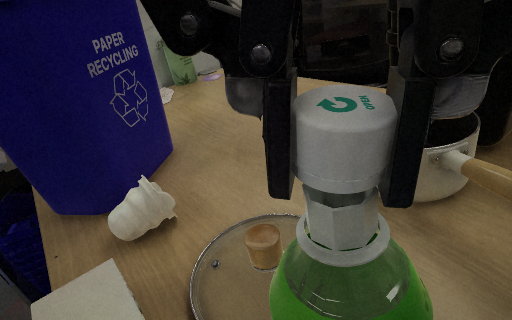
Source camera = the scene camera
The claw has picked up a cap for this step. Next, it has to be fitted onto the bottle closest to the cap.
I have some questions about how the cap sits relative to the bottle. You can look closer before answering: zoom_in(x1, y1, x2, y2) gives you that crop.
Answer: zoom_in(240, 70, 430, 260)
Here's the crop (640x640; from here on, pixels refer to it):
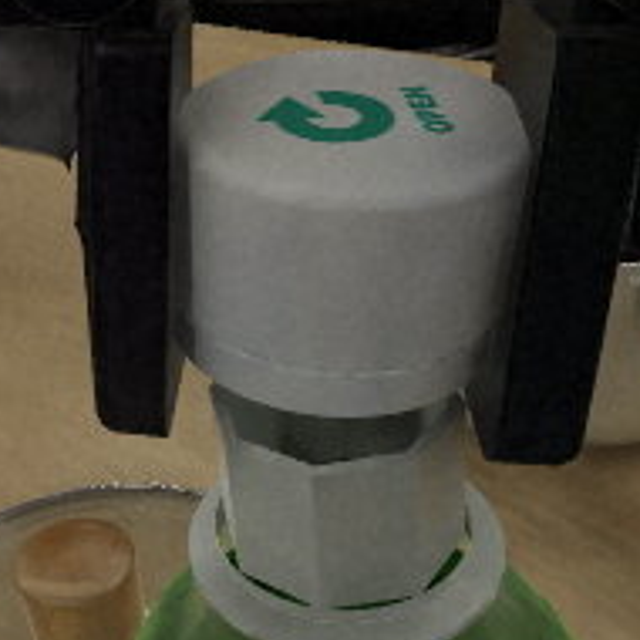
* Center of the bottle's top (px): (330, 394)
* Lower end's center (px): (327, 315)
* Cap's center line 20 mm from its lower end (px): (346, 121)
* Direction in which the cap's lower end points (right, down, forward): [0.07, 0.82, 0.57]
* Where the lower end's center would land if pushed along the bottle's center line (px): (331, 392)
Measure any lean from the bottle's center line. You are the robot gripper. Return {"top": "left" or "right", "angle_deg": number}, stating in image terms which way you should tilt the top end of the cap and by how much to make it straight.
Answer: {"top": "left", "angle_deg": 7}
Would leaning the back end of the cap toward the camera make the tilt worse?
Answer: Yes
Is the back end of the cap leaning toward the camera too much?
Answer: Yes
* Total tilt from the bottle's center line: 8°
